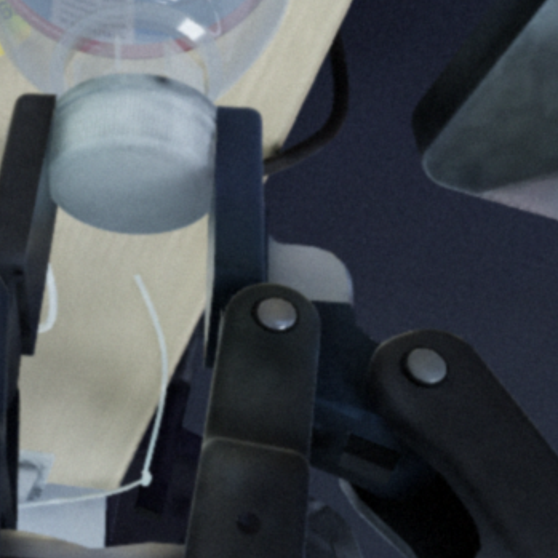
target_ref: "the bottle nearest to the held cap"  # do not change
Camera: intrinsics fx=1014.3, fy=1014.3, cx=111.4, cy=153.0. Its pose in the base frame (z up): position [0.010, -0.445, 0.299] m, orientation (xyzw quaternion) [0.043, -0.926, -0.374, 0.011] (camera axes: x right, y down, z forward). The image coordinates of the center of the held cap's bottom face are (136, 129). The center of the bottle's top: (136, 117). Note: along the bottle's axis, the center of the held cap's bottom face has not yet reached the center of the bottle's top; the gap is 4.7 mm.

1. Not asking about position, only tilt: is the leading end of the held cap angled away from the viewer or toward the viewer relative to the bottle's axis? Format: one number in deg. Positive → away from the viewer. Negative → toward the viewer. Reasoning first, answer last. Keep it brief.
If it were straight, the held cap would be seen about 43° from end-on
It's seen about 53° from end-on
Its tail end leans 53 - 43 = 10° away from the viewer, so its leading end points toward the viewer
Final answer: -10

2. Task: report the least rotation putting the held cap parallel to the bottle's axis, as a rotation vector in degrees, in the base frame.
[11, -3, 0]

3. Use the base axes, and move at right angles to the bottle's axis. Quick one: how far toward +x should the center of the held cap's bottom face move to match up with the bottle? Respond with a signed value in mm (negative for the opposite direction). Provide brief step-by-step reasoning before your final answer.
Move to the right ≈ -0.1 mm, along [-0.99, -0.11, 0.00]
Move away from the viewer ≈ 1.7 mm, along [-0.11, 0.99, 0.00]
x: -0.1 × -0.99 + 1.7 × -0.11 = -0.1 mm
Final answer: -0.1

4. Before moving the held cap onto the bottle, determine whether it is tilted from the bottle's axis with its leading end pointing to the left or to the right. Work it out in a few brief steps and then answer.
Leading end at (136, 129)
10 mm back along its center line: (132, 179)
If it were straight, that would be at (137, 172)
The difference has a component of 4.6 px to the left
At about 6.36 px/mm, that's 4.6 / 6.36 = 0.7 mm
Its tail end leans asin(0.7 / 10) = 4° that way, so its leading end points to the right
Final answer: Right

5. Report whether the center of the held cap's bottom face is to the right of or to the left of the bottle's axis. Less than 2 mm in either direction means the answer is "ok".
ok

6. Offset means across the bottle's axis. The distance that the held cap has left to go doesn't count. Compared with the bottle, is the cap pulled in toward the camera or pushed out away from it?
Pulled in

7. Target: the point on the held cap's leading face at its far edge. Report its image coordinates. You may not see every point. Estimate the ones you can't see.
(138, 179)

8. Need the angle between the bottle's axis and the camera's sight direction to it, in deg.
42

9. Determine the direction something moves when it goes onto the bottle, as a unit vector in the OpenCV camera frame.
[0.01, -0.69, 0.72]

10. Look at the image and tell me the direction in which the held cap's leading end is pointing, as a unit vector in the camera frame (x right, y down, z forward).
[0.08, -0.81, 0.58]

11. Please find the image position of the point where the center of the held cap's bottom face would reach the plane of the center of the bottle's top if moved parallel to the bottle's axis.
(136, 110)
